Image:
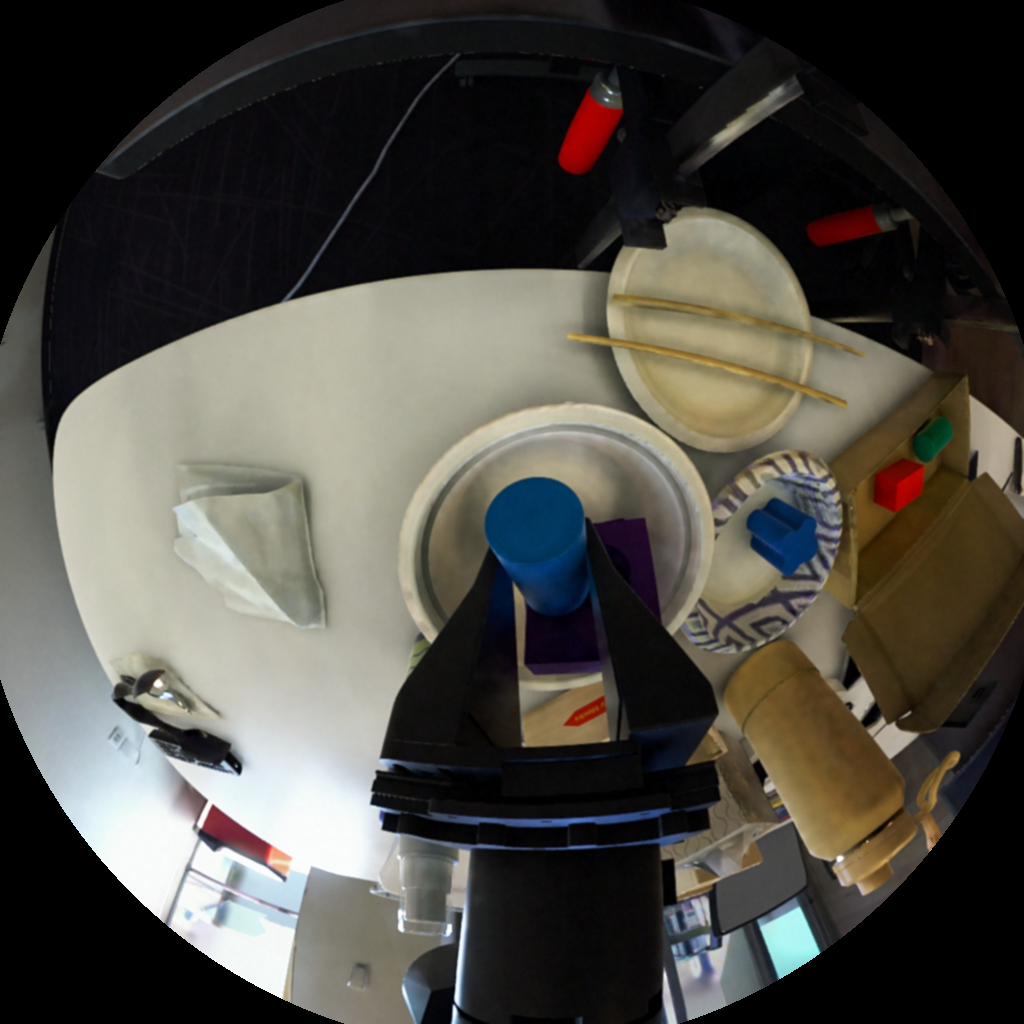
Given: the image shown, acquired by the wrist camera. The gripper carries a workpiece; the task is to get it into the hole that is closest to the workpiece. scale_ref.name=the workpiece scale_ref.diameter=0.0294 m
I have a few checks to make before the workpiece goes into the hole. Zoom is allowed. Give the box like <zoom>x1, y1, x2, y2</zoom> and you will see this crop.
<zoom>450, 470, 680, 700</zoom>
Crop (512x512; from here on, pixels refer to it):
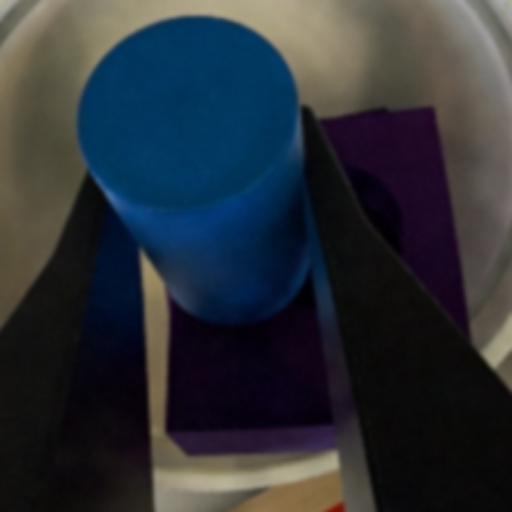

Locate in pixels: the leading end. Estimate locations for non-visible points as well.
(235, 252)

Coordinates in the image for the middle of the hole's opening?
(323, 231)

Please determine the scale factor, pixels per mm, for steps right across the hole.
5.1

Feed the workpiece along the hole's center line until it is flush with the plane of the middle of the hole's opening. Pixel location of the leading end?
(237, 260)

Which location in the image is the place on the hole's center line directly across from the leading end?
(322, 223)

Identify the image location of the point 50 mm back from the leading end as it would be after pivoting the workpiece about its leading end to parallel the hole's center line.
(181, 101)

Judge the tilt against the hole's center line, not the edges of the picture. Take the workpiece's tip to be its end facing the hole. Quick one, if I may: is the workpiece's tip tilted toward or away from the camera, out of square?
Away

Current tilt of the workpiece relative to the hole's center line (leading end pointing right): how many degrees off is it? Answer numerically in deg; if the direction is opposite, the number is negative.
-1

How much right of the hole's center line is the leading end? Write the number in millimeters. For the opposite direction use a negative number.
-18

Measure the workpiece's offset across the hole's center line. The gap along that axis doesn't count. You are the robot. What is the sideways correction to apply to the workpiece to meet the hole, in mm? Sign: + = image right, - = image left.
+18 mm

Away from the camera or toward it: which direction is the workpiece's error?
Toward the camera.
